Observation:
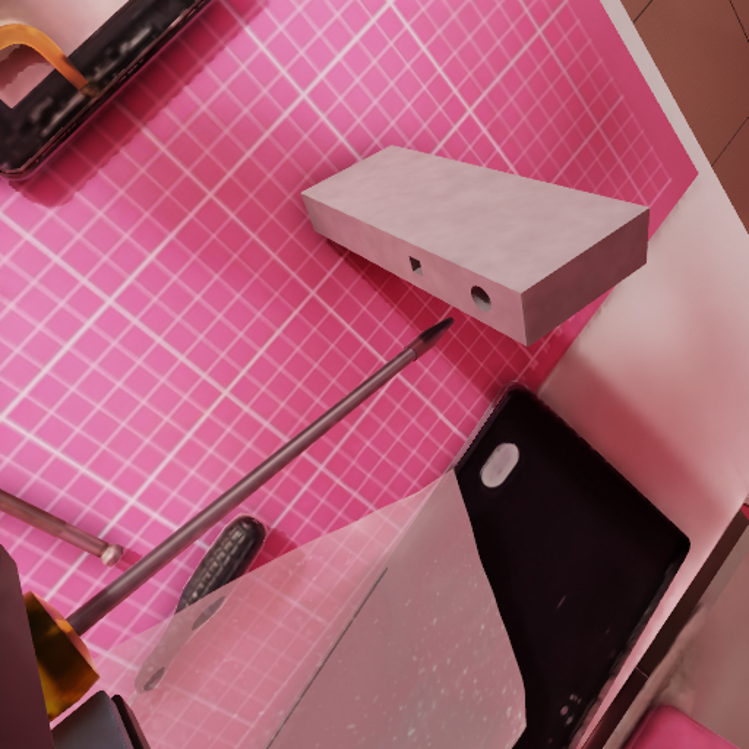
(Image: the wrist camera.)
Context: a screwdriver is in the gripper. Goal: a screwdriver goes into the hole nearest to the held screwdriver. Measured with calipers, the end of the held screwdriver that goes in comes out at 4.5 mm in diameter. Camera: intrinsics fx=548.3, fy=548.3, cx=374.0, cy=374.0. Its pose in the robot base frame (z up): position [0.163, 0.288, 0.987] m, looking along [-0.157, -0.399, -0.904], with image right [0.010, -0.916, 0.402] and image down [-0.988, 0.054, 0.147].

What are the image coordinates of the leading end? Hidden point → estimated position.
(451, 320)
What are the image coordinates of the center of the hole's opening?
(481, 299)
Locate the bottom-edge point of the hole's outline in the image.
(489, 311)
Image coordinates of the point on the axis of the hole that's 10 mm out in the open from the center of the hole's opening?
(450, 319)
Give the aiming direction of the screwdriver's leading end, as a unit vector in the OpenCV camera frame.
[0.63, -0.51, 0.58]
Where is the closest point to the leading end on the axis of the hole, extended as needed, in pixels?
(450, 319)
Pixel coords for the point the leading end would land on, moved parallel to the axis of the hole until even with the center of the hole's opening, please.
(481, 300)
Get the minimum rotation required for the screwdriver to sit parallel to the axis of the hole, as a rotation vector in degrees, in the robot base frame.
[-18, -10, 3]
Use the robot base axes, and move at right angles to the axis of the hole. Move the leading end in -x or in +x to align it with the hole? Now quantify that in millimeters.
0 mm
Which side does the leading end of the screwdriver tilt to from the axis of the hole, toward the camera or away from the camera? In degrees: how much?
Away, 20°
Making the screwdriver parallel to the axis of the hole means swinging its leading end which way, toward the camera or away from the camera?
Toward
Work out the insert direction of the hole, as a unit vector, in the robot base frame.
[0.49, -0.87, 0.00]
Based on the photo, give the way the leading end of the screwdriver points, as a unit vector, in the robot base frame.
[0.42, -0.84, -0.35]
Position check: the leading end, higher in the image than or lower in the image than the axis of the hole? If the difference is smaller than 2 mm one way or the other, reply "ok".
ok
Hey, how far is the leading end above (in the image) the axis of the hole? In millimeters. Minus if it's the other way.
0
